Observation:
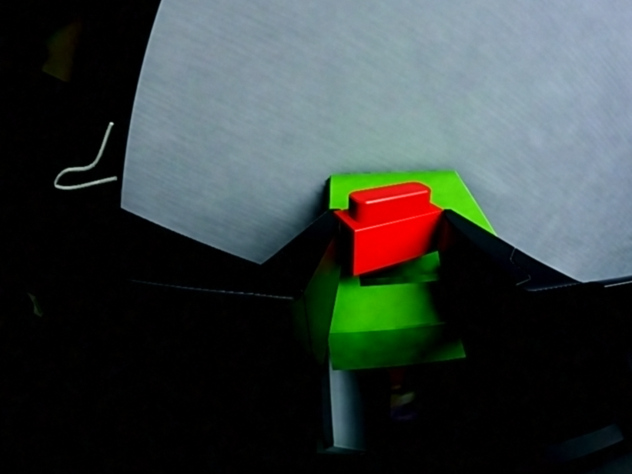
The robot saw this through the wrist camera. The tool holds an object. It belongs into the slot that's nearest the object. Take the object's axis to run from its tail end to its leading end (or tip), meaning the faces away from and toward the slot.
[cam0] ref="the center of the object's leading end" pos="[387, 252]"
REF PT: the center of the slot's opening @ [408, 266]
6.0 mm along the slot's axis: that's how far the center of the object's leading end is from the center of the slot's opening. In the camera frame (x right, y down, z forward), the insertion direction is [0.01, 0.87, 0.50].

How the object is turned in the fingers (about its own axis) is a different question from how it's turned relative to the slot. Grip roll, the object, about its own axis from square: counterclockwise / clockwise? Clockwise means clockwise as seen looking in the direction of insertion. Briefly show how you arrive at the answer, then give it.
Across its leading end, its midline runs from [342, 264] to [426, 241]
Square in the fingers, that would run from [338, 251] to [435, 252]
So it's rolled about 28° counterclockwise
=> counterclockwise

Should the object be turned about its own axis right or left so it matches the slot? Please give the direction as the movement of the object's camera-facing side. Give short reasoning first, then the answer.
Across its leading end, its midline runs from [342, 264] to [426, 241]
Matched to the slot, that would run from [337, 253] to [434, 250]
So it's rolled about 24° right
=> left

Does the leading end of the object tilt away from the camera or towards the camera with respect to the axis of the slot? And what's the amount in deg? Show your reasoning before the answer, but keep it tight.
If it were straight, the object would be seen about 49° from end-on
It's seen about 59° from end-on
Its tail end leans 59 - 49 = 10° away from the camera, so its leading end points towards the camera
=> 10° towards

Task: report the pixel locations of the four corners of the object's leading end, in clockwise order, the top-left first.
[333, 253], [414, 233], [439, 250], [353, 276]

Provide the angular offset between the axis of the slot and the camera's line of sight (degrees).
47

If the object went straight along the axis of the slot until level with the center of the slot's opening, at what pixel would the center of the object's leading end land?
[386, 265]
